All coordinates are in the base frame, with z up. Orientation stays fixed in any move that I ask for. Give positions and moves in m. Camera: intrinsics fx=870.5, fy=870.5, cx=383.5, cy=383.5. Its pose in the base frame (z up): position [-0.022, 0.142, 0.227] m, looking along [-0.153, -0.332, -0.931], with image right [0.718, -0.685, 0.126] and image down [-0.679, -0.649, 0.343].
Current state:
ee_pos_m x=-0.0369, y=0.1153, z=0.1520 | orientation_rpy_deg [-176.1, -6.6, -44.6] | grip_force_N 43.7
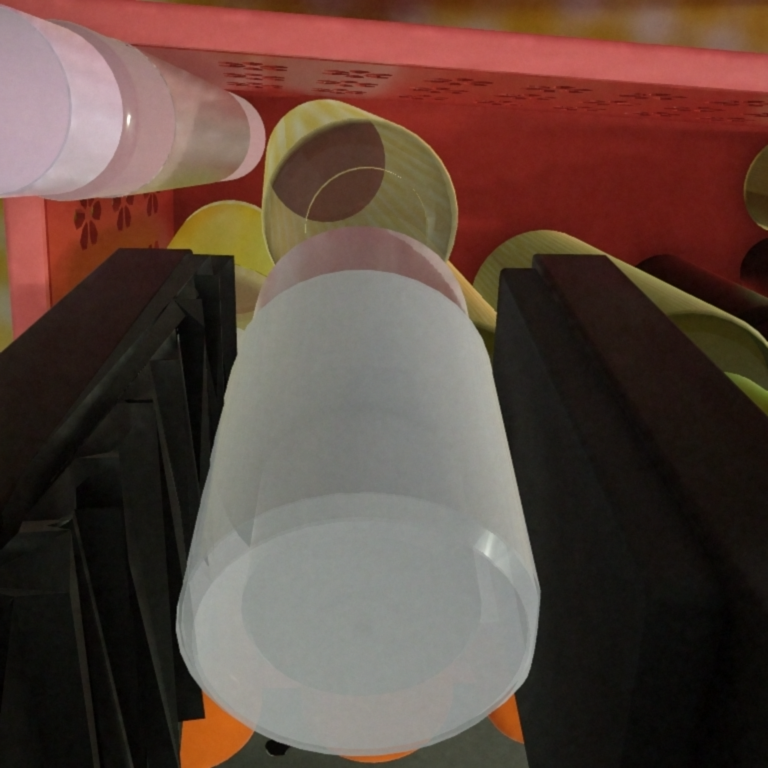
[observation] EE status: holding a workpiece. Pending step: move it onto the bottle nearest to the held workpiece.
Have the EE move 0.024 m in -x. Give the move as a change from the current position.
x=-0.0240, y=0.0000, z=0.0000
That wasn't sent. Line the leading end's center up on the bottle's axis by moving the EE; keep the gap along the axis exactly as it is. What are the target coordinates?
x=-0.0309, y=0.1150, z=0.1520
